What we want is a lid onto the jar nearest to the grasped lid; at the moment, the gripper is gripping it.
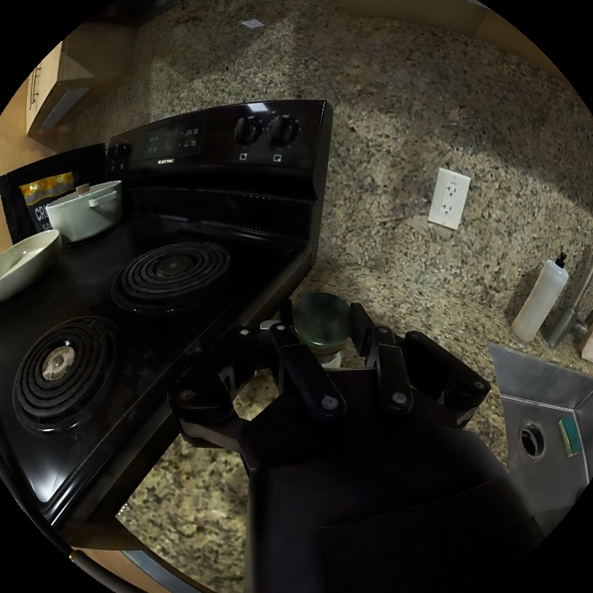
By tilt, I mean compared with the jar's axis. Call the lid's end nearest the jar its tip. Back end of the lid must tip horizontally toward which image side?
Left

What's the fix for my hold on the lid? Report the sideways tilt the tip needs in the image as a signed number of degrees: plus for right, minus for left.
3.6°

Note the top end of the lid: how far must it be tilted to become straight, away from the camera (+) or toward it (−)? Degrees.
13.7°

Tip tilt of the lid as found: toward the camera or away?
As found, the tip is tilted 13.7° away from the camera.

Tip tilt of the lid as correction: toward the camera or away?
As correction, the tip should be tilted 13.7° toward the camera.
